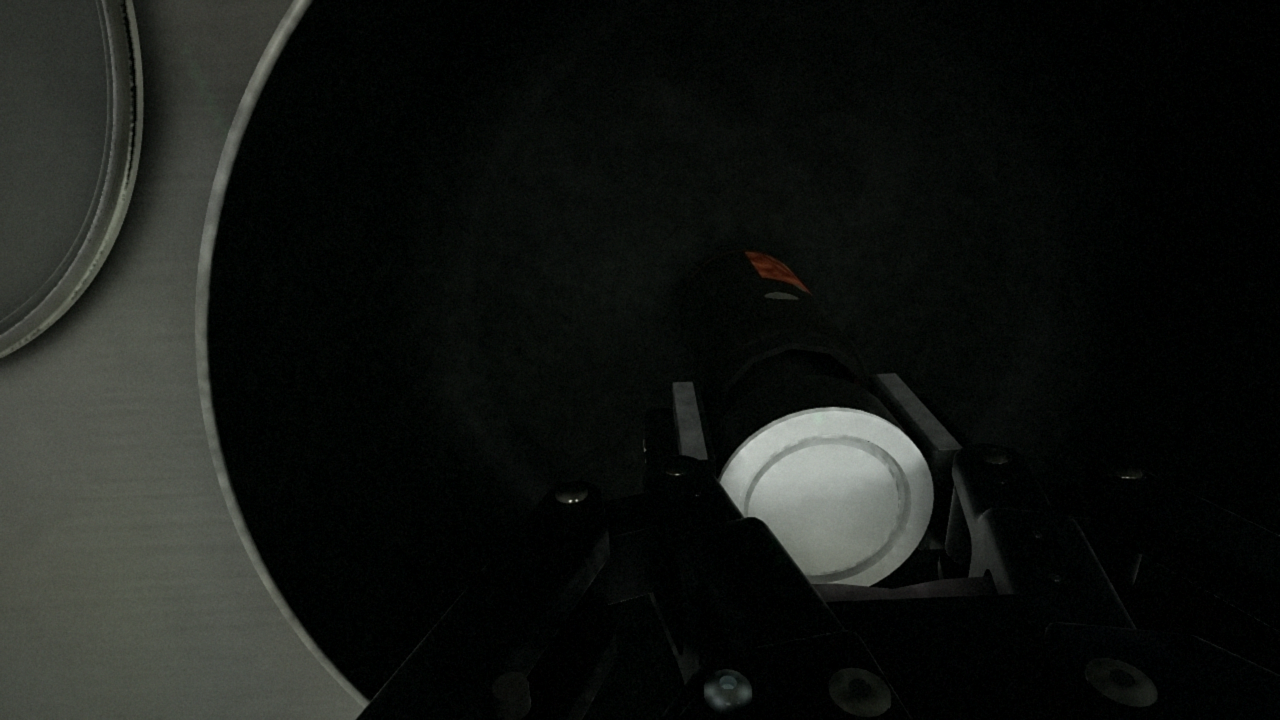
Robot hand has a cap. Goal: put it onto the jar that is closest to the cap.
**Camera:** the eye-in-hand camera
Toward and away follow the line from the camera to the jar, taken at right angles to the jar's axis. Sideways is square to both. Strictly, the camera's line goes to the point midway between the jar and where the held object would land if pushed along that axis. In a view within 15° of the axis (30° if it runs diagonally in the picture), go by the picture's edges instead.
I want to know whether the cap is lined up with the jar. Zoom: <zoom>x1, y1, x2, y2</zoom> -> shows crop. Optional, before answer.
<zoom>600, 280, 920, 600</zoom>
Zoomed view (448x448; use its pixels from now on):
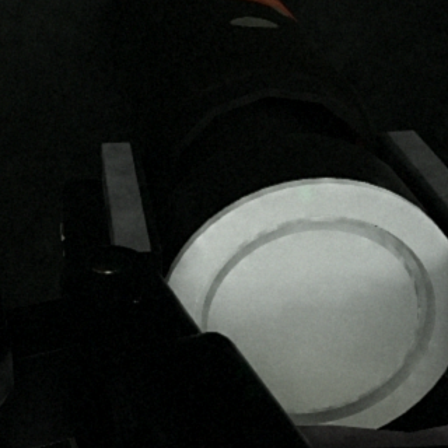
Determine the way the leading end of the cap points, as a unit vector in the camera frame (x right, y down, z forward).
[-0.02, -0.36, 0.93]
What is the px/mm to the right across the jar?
6.3
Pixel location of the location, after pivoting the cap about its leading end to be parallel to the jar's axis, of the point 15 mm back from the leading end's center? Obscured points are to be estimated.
[308, 317]
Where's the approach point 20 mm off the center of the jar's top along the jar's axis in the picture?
[302, 253]
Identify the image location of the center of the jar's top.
[271, 190]
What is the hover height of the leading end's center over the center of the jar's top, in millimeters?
14.8 mm
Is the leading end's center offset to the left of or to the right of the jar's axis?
Left
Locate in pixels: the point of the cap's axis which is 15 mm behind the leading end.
[309, 316]
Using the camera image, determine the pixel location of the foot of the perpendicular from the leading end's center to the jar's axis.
[293, 235]
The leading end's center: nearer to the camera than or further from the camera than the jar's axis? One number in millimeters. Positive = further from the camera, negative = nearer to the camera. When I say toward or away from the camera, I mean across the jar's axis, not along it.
3.2
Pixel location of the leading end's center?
[282, 260]
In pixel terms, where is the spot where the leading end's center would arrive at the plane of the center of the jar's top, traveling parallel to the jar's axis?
[261, 213]
